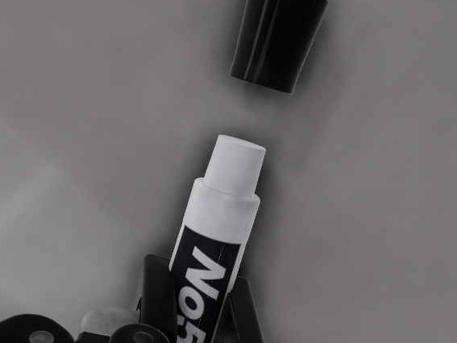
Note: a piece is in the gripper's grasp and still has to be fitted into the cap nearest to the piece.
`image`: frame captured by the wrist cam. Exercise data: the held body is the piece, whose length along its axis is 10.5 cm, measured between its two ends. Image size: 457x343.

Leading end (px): (242,142)
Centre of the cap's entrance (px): (260,85)
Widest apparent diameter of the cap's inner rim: 56 px
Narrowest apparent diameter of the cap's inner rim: 1 px
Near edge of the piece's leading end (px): (241,144)
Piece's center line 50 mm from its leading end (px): (184,327)
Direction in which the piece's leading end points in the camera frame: [0.28, -0.95, -0.13]
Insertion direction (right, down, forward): [0.28, -0.95, -0.13]
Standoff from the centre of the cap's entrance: 14.5 mm
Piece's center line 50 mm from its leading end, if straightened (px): (184,326)
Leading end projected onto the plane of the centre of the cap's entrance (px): (260,85)
